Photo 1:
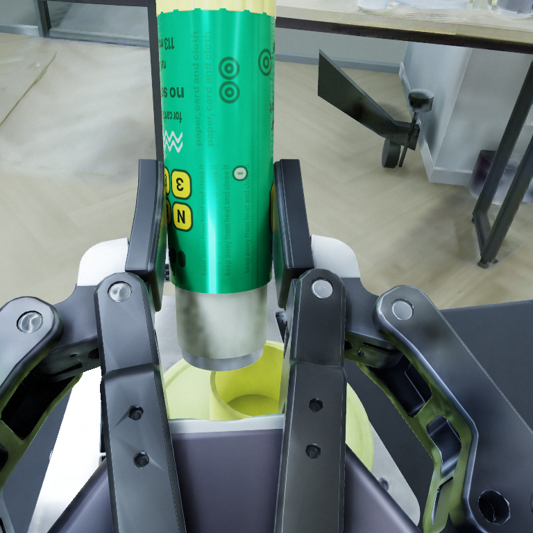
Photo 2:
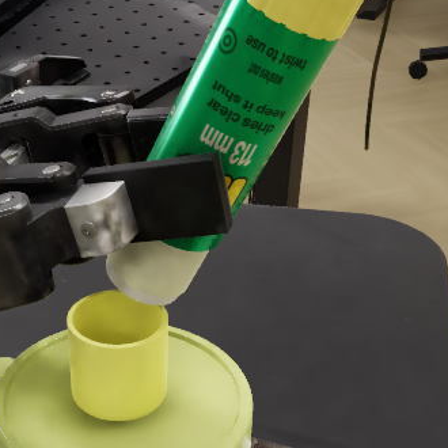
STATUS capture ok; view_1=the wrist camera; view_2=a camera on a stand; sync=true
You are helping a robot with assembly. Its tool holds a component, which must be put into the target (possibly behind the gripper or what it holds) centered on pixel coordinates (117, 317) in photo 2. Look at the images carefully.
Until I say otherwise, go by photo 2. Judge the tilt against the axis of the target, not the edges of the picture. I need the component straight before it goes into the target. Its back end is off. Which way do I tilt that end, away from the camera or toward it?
Away from the camera.

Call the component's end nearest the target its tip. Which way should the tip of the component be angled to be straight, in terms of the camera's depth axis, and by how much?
Toward the camera, 7°

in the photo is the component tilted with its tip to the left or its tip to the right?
left

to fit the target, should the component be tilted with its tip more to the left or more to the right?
right

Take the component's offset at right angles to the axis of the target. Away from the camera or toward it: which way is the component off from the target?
away

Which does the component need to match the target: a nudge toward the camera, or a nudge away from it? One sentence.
It needs a nudge toward the camera.
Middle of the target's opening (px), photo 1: [259, 378]
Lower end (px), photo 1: [222, 352]
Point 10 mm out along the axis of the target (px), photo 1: [261, 358]
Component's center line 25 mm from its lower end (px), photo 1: [221, 275]
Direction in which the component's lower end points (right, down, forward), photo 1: [-0.01, 0.95, 0.30]
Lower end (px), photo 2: [142, 278]
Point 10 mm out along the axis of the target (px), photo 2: [116, 289]
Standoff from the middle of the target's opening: 7.9 mm
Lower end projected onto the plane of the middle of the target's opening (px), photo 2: [142, 299]
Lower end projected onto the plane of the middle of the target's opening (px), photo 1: [222, 369]

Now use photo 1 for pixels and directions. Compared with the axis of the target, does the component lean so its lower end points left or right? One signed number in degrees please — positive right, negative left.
4

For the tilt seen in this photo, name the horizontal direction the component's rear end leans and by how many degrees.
Left, 4°
